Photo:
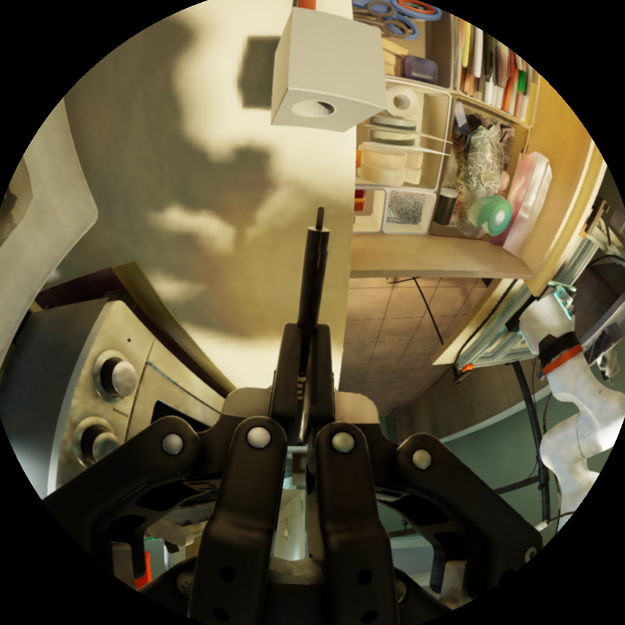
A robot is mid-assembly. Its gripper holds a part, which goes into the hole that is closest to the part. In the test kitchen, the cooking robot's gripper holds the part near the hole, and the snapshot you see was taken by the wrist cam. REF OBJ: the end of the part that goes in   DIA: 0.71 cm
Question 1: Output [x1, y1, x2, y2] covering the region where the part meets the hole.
[160, 30, 470, 340]
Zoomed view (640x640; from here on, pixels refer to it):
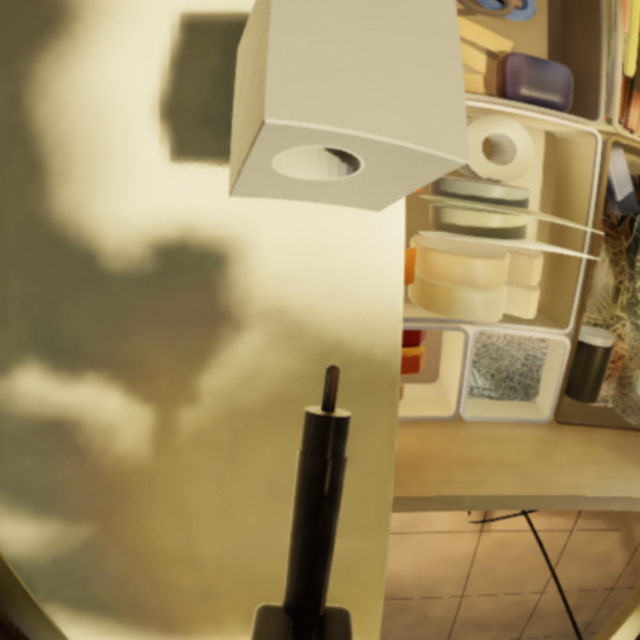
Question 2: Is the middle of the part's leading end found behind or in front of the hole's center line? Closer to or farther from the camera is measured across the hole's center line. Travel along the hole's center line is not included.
in front
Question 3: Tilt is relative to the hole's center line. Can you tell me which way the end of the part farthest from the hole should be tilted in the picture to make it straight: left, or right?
Right
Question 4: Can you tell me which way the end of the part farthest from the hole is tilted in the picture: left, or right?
Left
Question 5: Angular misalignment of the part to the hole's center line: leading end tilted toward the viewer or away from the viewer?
toward
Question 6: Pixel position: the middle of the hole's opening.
(318, 164)
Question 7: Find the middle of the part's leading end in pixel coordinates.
(333, 364)
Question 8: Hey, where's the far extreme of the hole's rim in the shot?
(318, 179)
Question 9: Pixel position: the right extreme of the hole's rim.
(361, 165)
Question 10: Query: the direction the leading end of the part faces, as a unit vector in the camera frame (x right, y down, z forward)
[0.11, -0.84, -0.53]
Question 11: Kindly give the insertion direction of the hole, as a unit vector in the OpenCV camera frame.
[0.02, -0.90, -0.44]
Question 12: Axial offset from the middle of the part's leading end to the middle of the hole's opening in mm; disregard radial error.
31.3 mm
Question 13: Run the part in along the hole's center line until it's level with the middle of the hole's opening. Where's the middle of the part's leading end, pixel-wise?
(337, 152)
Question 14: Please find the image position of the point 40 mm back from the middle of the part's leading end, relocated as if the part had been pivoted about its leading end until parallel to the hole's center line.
(326, 629)
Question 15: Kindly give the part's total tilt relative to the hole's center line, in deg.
8°
